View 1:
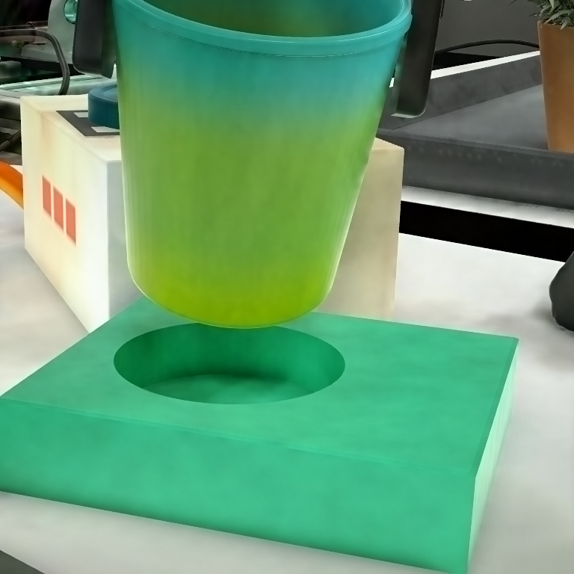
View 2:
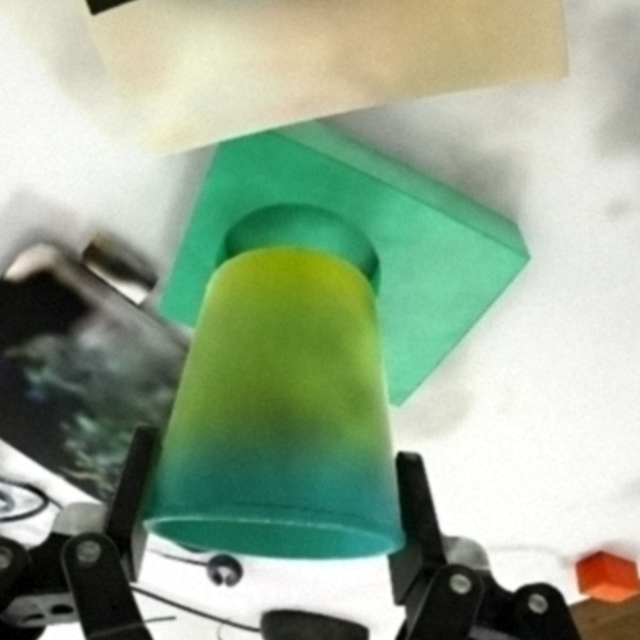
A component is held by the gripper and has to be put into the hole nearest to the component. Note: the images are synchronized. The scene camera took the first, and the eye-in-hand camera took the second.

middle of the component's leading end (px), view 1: (230, 272)
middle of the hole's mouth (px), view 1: (230, 359)
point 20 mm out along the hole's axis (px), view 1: (231, 282)
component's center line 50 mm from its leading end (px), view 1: (250, 89)
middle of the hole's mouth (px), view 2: (297, 275)
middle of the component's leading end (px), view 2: (291, 295)
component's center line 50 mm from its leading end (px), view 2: (279, 451)
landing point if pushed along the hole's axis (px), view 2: (297, 258)
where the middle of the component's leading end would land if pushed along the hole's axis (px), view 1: (228, 348)
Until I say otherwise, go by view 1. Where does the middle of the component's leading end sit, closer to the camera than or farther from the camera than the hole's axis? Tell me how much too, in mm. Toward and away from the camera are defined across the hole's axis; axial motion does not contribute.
farther, 7.4 mm
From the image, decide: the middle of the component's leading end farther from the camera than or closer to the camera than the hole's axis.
farther
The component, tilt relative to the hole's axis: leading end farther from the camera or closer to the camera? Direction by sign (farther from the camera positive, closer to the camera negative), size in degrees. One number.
16
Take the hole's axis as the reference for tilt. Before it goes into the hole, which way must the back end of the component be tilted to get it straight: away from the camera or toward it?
The back end must be tilted 16° away from the camera.
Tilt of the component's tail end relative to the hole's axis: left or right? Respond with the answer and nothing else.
right
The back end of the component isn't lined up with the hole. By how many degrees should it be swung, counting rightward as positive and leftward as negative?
-4°
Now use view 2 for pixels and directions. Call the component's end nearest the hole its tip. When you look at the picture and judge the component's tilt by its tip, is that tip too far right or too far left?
The tip is too far left.
